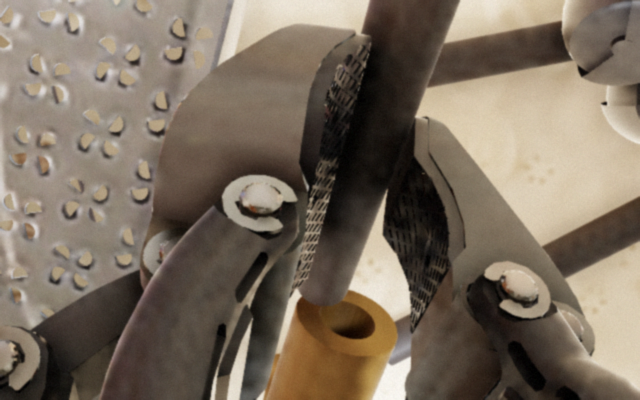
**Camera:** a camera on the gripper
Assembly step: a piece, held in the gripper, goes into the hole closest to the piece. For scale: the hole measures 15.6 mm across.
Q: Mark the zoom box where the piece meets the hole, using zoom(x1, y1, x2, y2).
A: zoom(180, 100, 450, 370)
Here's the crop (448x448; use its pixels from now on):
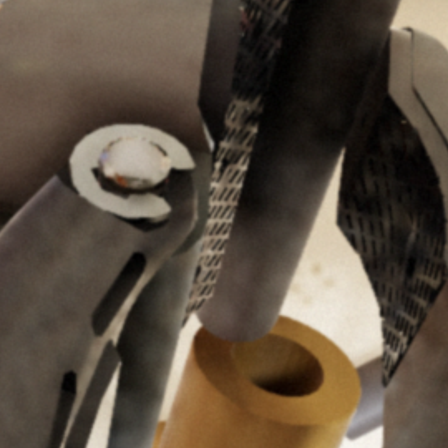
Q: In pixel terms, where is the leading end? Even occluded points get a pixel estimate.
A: (235, 305)
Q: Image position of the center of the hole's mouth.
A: (277, 363)
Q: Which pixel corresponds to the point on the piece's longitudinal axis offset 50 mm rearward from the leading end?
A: (308, 81)
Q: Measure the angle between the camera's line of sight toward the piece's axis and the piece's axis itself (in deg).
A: 34 degrees
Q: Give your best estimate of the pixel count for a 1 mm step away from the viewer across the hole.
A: 3.7
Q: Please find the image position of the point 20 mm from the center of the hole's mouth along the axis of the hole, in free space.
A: (315, 262)
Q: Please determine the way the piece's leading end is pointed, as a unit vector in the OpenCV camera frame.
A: [-0.17, 0.65, 0.74]
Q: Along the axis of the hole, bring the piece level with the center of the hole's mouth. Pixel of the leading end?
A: (222, 346)
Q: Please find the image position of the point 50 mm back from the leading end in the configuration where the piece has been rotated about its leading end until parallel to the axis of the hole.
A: (333, 12)
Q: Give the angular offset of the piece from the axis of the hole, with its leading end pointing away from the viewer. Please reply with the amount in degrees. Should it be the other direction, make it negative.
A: 22
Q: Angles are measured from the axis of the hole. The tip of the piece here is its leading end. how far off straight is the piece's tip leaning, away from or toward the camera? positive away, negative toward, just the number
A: +22°
